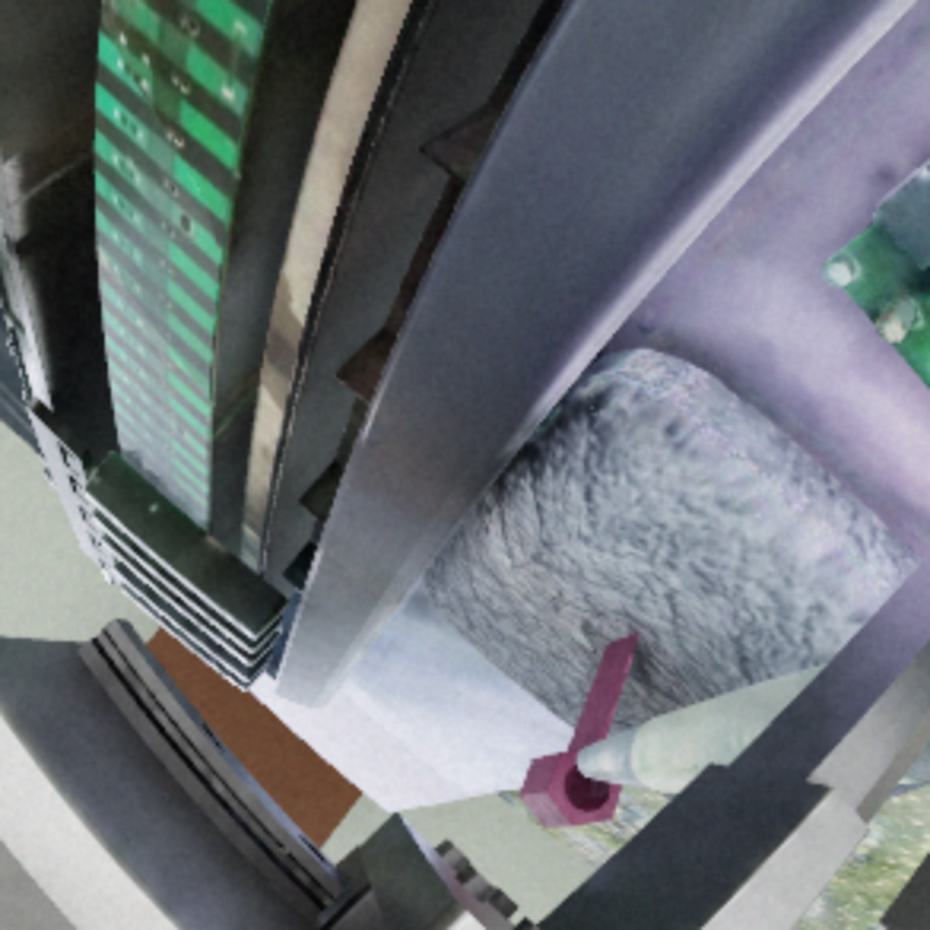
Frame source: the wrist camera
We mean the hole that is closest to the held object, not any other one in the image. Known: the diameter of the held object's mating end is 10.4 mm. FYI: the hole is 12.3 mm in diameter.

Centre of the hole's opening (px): (587, 786)
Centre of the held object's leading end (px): (590, 762)
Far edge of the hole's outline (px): (609, 782)
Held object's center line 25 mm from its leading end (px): (642, 758)
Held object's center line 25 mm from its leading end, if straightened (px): (640, 751)
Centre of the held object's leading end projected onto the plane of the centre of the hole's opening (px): (589, 762)

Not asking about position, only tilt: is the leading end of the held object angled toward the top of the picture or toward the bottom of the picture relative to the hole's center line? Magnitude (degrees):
4° up

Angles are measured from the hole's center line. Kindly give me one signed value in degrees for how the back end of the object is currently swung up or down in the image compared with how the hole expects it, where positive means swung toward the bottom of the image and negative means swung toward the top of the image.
+4°
